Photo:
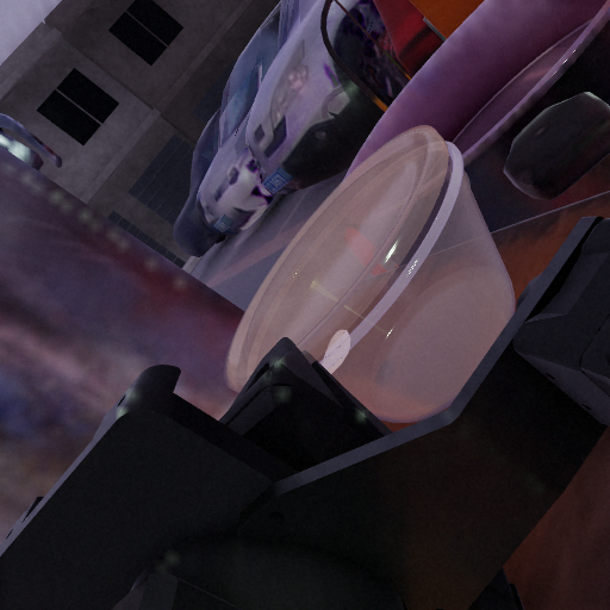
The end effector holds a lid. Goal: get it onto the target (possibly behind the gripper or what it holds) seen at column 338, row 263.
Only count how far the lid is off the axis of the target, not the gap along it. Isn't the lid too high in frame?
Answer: No

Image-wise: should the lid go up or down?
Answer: Up
